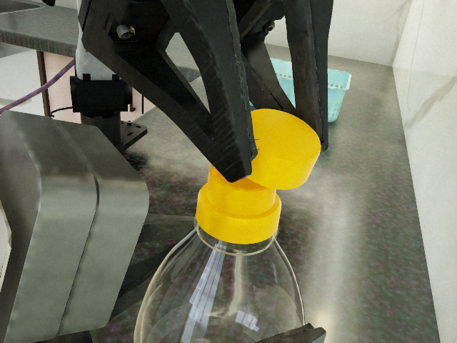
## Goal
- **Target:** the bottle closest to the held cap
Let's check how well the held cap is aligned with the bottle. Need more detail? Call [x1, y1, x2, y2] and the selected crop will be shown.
[150, 60, 340, 250]
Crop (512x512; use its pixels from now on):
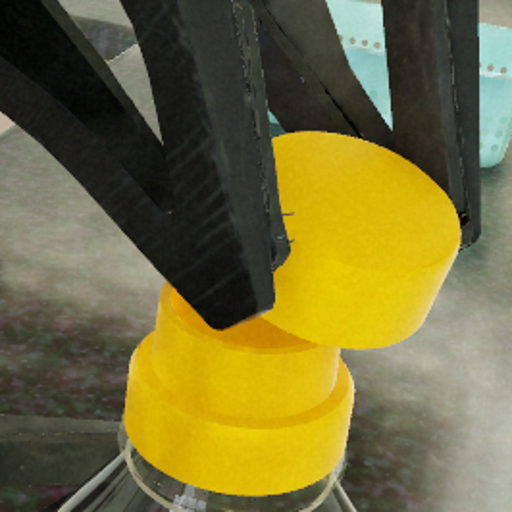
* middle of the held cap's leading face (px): (323, 271)
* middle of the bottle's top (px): (252, 301)
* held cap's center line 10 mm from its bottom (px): (348, 212)
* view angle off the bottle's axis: 61°
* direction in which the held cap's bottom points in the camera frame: [-0.24, 0.72, 0.65]
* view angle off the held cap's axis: 53°
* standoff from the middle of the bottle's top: 5 mm
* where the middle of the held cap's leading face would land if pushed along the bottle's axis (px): (317, 306)
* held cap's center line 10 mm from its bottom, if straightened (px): (336, 202)

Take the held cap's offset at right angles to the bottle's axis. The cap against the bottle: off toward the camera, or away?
away

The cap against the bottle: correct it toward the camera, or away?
toward the camera

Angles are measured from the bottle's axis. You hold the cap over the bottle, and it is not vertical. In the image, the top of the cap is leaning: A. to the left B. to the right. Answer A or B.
B

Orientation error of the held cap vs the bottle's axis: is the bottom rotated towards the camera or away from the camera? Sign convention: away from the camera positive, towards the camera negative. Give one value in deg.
+11

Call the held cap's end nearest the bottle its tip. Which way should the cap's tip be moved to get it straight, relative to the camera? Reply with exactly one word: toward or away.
toward
